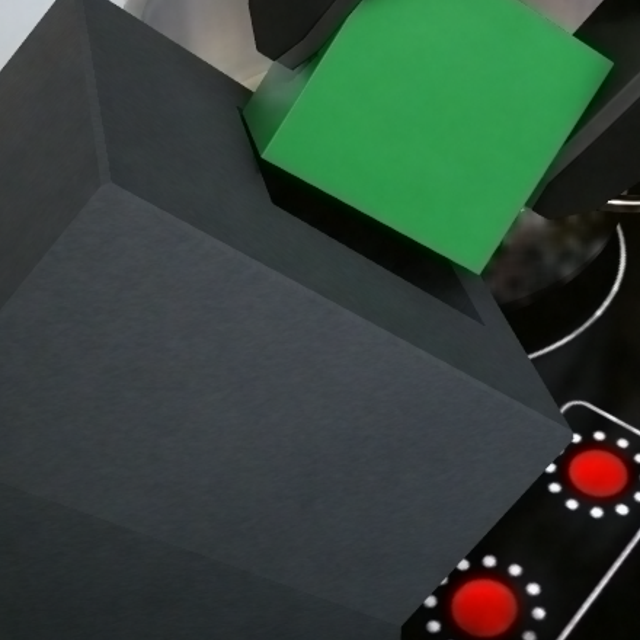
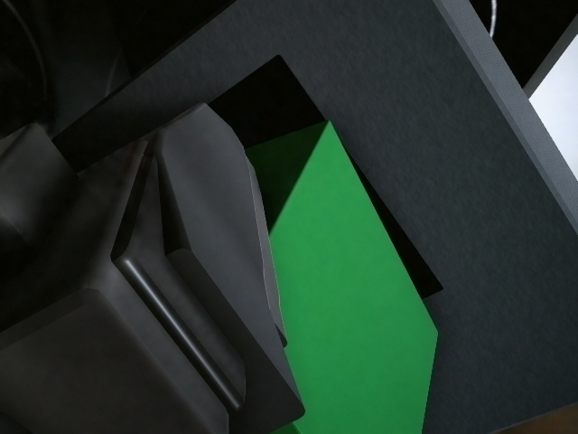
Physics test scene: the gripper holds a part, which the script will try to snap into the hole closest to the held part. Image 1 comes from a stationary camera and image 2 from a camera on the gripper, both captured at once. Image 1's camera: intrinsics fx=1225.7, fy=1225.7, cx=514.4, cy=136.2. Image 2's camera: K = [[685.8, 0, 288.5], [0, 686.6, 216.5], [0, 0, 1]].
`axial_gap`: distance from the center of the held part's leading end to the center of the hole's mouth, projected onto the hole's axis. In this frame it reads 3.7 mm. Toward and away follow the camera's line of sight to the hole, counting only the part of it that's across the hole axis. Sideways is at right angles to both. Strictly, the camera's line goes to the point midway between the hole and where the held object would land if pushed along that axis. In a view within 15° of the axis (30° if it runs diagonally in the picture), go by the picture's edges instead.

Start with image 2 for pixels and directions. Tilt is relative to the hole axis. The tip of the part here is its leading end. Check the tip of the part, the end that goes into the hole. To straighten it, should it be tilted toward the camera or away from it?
Away from it
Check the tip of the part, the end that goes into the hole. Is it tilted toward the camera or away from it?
Toward the camera
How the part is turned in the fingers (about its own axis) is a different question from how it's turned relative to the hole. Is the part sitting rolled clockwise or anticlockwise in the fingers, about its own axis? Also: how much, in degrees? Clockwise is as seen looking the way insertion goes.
clockwise, 2°
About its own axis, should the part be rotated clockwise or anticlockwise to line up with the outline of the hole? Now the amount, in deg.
anticlockwise, 10°
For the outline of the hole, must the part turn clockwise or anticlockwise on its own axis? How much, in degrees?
anticlockwise, 10°
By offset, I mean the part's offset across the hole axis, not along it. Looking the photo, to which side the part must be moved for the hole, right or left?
Left
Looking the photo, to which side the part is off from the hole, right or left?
Right
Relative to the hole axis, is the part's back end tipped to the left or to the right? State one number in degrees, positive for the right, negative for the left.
-1
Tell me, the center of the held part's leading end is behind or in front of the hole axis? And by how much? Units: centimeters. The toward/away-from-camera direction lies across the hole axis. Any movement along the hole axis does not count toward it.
behind, 0.03 cm
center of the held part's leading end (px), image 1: (357, 192)
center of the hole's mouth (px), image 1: (360, 215)
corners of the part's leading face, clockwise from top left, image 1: (241, 112), (436, 220), (479, 276), (260, 157)
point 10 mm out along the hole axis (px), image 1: (401, 167)
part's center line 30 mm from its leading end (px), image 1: (463, 24)
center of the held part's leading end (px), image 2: (306, 254)
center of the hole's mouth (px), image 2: (280, 226)
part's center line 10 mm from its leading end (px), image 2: (287, 299)
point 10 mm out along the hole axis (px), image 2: (264, 259)
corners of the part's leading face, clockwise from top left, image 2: (171, 174), (329, 118), (439, 332), (289, 356)
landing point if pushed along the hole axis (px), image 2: (311, 242)
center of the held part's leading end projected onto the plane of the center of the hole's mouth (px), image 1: (342, 210)
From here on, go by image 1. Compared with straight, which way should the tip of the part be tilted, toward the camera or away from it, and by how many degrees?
Away from the camera, 5°
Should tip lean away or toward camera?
away
